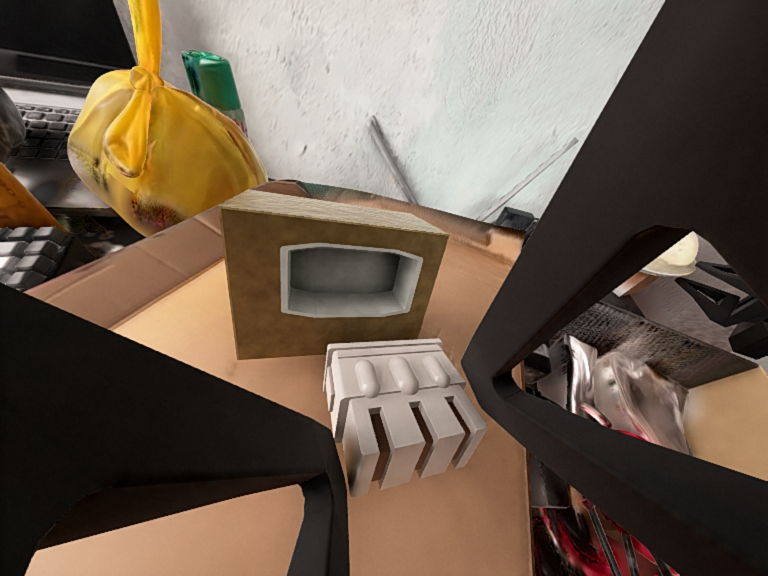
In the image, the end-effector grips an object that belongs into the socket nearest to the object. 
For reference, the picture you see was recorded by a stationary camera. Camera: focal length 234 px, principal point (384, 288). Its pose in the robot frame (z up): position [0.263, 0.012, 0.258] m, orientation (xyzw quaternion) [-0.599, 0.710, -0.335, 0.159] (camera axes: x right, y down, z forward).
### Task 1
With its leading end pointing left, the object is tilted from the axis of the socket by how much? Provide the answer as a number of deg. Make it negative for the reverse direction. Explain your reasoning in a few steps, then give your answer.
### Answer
Leading end at (383, 362)
30 mm back along its center line: (415, 443)
If it were straight, that would be at (414, 444)
The difference has a component of 1.5 px right
At about 3.74 px/mm, that's 1.5 / 3.74 = 0.4 mm
Its rear end leans asin(0.4 / 30) = 1° that way, so its leading end points left
Answer: 1
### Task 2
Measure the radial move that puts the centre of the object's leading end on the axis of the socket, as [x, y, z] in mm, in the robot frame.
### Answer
[9.5, 9.6, 26.0]
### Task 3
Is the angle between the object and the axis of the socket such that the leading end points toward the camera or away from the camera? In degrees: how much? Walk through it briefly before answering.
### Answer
Leading end at (383, 362)
30 mm back along its center line: (415, 443)
If it were straight, that would be at (414, 444)
The difference has a component of 0.3 px away from the camera
At about 1.81 px/mm, that's 0.3 / 1.81 = 0.2 mm
Its rear end leans asin(0.2 / 30) = 0° that way
Answer: 0°
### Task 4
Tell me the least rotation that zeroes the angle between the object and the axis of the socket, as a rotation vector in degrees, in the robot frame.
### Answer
[0, 0, -1]
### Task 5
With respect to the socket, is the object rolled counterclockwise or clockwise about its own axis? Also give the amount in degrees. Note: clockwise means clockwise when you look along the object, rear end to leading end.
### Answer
1° clockwise
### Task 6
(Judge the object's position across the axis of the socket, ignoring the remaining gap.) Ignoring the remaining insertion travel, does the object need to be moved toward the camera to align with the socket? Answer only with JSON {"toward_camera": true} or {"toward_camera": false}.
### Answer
{"toward_camera": true}
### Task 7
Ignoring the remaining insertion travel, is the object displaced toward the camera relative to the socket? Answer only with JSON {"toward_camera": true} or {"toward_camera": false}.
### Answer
{"toward_camera": false}
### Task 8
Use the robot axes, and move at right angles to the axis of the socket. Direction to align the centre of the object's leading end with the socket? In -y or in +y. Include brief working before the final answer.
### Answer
Move right ≈ 0.3 mm, along [0.12, -0.94, 0.32]
Move away from the camera ≈ -29.3 mm, along [-0.32, -0.34, -0.88]
y: 0.3 × -0.94 + -29.3 × -0.34 = 9.7 mm
Answer: +y
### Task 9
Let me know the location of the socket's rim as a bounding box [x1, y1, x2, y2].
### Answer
[287, 243, 419, 315]
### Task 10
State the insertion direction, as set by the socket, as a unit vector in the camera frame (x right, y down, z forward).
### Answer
[-0.28, -0.47, 0.84]
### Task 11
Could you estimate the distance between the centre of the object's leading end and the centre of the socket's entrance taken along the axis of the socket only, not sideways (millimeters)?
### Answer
11.6
